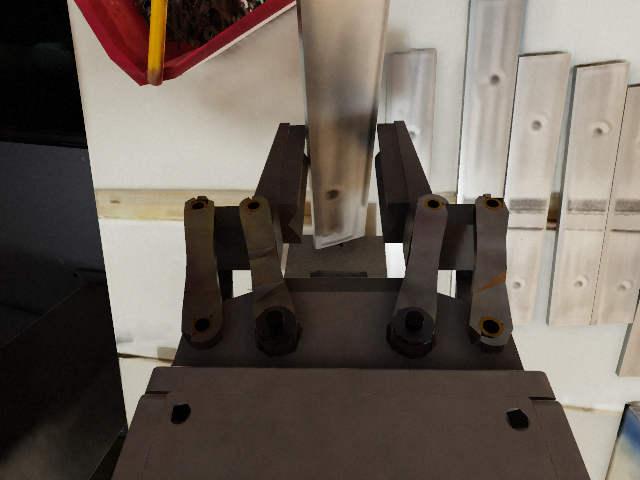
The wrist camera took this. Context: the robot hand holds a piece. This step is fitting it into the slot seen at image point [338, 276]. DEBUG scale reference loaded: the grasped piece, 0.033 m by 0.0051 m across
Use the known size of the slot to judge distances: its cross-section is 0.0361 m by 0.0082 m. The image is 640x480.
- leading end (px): [339, 239]
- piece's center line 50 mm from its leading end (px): [340, 186]
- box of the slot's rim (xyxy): [309, 270, 367, 281]
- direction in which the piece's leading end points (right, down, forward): [0.03, 0.58, 0.82]
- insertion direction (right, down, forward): [0.04, 0.70, 0.72]
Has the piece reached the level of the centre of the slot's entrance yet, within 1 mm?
no
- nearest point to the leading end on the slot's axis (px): [338, 262]
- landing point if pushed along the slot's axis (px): [339, 253]
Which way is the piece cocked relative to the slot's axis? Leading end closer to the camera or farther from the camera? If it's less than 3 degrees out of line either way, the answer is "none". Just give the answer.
farther
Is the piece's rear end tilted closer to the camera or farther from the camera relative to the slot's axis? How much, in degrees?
closer, 9 degrees
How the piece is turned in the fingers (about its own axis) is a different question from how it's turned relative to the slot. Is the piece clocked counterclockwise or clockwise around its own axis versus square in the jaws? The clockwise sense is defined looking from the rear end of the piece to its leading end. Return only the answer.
counterclockwise
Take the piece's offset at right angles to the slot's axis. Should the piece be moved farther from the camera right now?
No
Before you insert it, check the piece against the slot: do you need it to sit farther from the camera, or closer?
Closer
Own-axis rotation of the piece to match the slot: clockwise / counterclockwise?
clockwise
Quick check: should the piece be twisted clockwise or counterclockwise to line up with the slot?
clockwise
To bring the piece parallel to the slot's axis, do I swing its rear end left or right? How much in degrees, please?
left, 1 degree
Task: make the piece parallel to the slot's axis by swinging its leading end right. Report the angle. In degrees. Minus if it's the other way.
1
